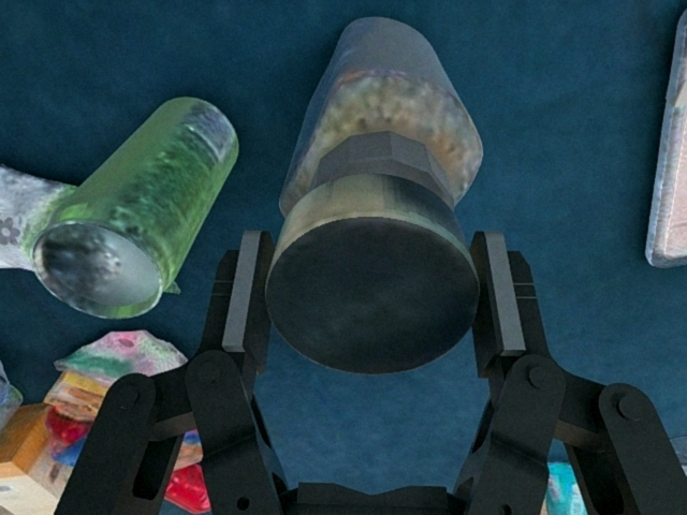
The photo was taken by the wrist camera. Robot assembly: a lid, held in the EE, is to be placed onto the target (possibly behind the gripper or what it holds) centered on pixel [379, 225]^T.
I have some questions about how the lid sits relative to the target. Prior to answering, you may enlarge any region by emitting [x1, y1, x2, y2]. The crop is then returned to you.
[220, 60, 500, 340]
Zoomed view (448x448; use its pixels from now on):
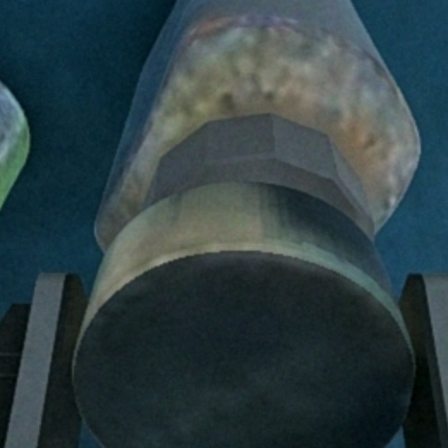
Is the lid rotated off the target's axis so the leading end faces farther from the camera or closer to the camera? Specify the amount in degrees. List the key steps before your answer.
If it were straight, the lid would be seen about 37° from end-on
It's seen about 36° from end-on
Its tail end leans 37 - 36 = 1° closer to the camera, so its leading end points farther from the camera
=> Farther, 1°
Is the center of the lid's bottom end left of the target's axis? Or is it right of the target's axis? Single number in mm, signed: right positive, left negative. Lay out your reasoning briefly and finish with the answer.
Leading end at (240,315), target at (254,264)
Gap along the axis ≈ 19.5 mm
Pushed straight on, it lands at (239,263)
Its miss has a component of 15.1 px left
Scale that way ≈ 4.41 px/mm
Offset = 15.1 / 4.41 = 3.4 mm
=> -3.4
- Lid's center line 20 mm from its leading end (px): (241,379)
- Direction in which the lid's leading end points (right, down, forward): [0.04, -0.59, 0.80]
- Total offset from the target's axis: 3.4 mm
